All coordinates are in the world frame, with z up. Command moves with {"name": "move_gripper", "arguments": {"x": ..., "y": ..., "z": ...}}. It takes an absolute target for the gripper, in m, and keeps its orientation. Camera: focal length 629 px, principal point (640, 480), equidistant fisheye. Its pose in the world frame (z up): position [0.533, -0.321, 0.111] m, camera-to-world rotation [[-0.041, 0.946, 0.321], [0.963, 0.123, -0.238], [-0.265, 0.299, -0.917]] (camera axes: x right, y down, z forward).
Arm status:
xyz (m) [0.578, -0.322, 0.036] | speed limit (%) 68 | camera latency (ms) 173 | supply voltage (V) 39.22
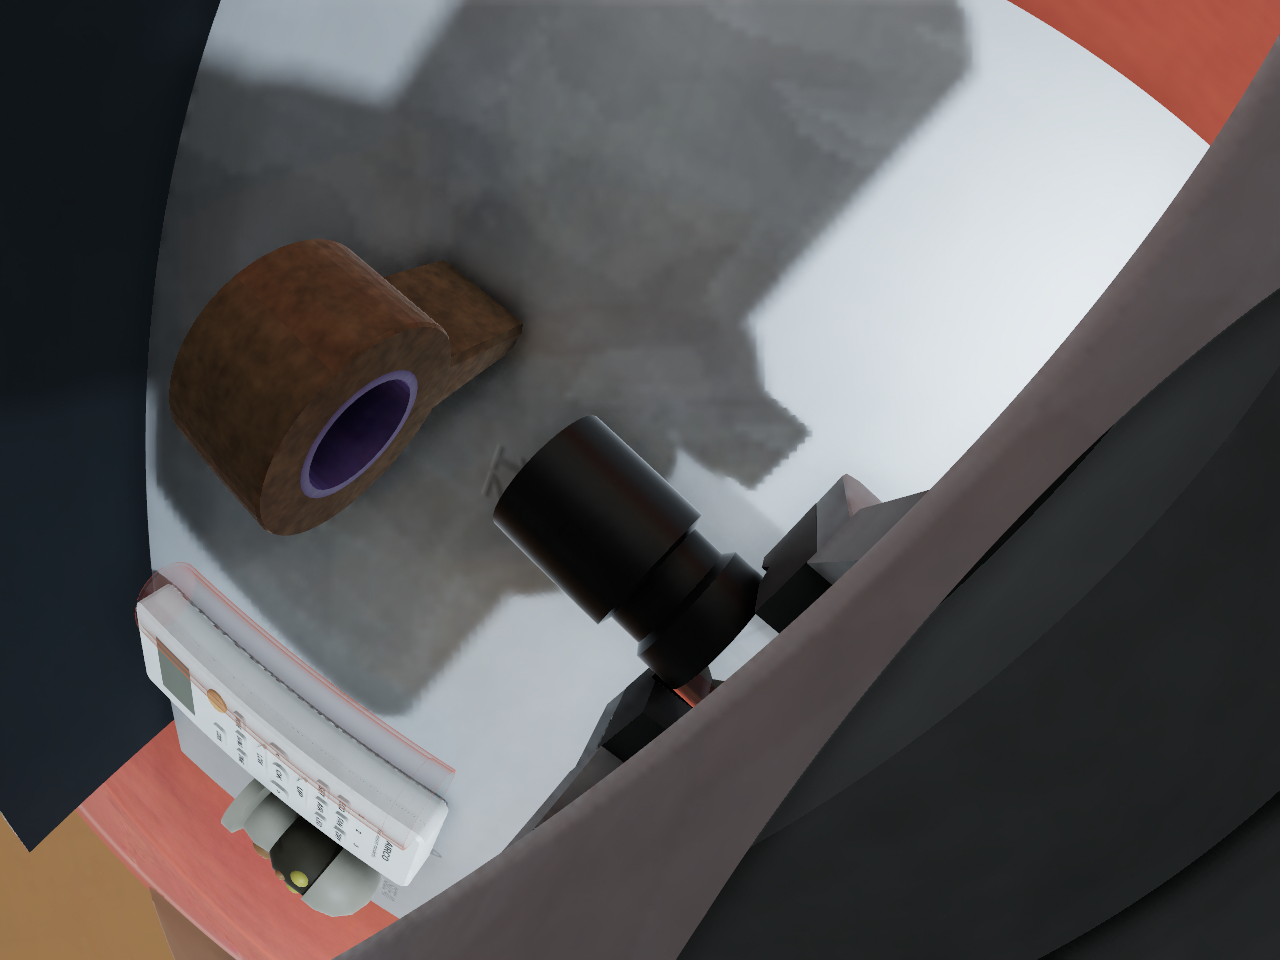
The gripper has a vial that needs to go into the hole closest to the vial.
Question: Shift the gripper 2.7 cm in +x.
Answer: {"name": "move_gripper", "arguments": {"x": 0.605, "y": -0.322, "z": 0.036}}
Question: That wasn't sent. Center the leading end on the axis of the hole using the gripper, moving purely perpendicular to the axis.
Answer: {"name": "move_gripper", "arguments": {"x": 0.589, "y": -0.329, "z": 0.040}}
